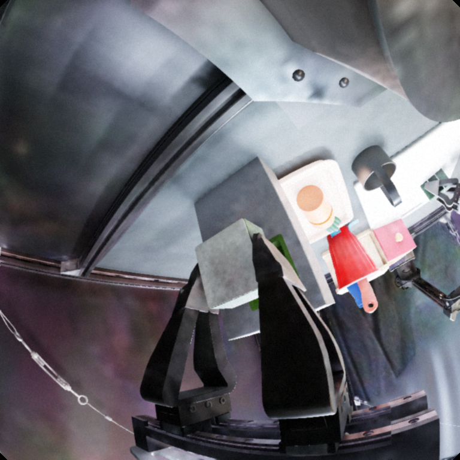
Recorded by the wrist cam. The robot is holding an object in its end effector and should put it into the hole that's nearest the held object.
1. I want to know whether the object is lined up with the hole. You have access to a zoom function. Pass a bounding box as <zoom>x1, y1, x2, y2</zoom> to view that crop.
<zoom>190, 190, 340, 340</zoom>
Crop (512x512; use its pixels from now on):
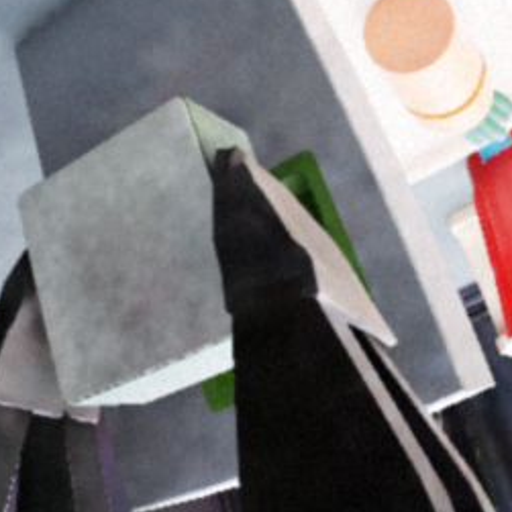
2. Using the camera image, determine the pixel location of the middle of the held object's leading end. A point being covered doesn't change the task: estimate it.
[193, 269]
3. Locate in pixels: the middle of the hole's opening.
[261, 282]
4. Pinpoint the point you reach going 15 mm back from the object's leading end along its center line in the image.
[143, 258]
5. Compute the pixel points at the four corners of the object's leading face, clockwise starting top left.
[90, 218], [246, 128], [321, 330], [141, 405]
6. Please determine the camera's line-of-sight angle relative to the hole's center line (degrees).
27
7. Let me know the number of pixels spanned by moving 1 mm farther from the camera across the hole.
4.0
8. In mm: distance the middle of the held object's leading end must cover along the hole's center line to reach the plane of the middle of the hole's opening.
39.2 mm
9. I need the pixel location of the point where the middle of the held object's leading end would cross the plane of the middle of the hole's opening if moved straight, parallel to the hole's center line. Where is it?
[288, 289]
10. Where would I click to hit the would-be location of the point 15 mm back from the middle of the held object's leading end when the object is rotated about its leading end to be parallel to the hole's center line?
[143, 258]
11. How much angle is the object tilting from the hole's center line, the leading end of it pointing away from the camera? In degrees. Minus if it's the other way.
0
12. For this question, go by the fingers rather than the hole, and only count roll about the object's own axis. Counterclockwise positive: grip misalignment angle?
+4°
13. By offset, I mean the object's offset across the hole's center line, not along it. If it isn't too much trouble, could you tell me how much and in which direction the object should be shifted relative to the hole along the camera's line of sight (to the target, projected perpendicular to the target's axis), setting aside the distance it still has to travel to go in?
6.9 mm away from the camera
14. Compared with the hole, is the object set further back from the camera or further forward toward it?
Further forward
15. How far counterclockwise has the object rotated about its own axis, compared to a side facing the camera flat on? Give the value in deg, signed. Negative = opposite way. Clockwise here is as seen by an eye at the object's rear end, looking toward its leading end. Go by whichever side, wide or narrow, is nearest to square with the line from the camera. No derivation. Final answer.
34
